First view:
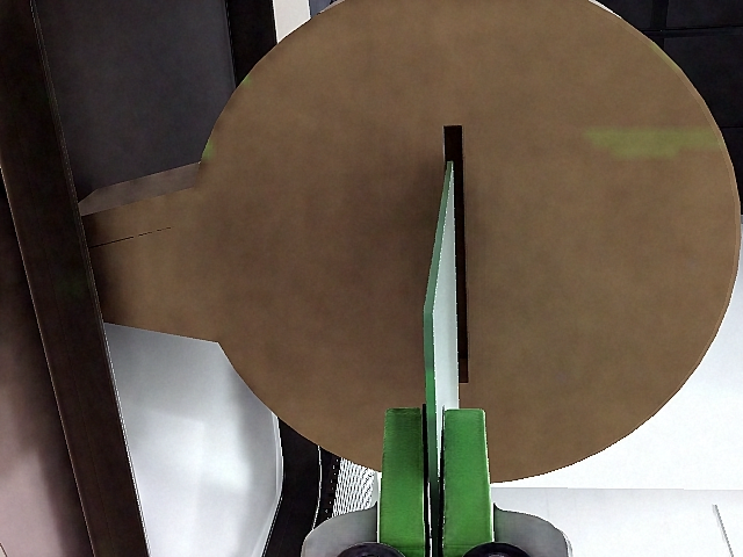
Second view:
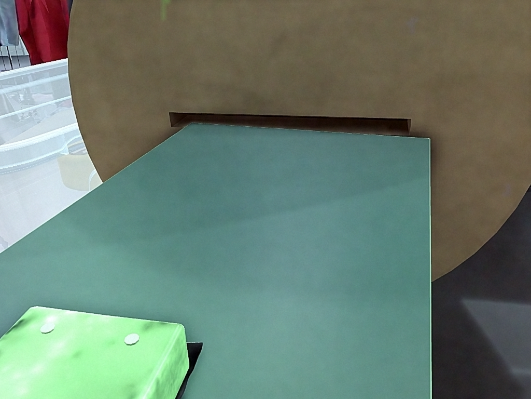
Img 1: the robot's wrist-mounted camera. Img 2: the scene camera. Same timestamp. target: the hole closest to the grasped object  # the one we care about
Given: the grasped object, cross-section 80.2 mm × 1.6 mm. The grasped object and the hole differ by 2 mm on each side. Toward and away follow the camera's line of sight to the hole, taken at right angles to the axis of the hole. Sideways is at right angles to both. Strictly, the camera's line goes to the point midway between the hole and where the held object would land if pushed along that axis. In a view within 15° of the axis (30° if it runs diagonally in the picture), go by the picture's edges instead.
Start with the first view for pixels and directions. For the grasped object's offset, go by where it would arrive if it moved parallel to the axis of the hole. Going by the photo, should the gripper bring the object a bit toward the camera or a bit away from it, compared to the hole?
A bit toward the camera, 7.5 mm.
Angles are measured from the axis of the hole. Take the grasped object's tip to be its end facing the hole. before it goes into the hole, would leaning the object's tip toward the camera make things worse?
no
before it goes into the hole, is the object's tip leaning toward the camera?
no
